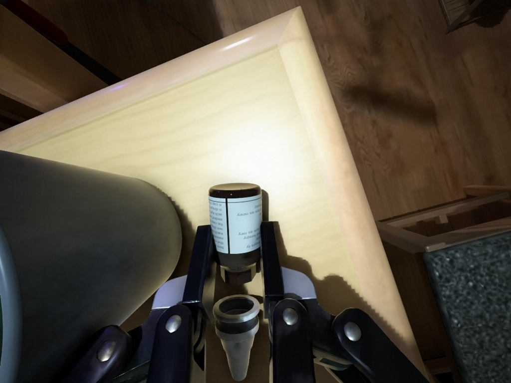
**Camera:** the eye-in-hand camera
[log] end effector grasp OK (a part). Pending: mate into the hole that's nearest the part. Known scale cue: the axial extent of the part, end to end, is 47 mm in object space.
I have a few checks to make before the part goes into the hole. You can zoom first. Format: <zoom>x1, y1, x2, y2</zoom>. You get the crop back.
<zoom>140, 170, 330, 360</zoom>
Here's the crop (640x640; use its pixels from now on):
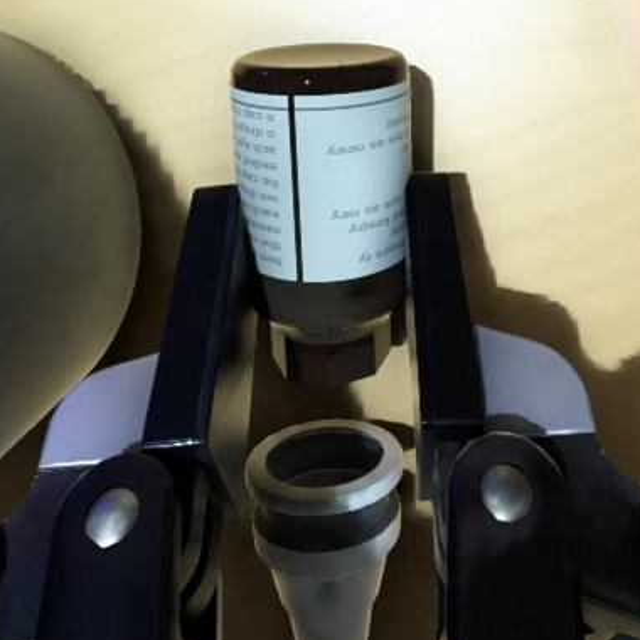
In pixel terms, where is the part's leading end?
(332, 352)
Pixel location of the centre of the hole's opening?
(324, 454)
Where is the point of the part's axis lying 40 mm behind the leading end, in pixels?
(321, 102)
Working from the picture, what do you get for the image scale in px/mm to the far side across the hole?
3.2
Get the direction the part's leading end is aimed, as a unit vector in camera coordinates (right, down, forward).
[0.03, 0.98, 0.18]
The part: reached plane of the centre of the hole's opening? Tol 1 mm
No
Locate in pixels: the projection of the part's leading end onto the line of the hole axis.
(320, 347)
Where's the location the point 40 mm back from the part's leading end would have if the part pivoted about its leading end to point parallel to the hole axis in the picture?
(321, 96)
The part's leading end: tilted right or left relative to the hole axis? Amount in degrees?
0 degrees
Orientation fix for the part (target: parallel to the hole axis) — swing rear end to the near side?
No
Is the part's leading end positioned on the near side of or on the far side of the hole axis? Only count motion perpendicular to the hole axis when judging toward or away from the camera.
Near side
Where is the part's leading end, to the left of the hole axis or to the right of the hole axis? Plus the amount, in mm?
Right, 1.8 mm
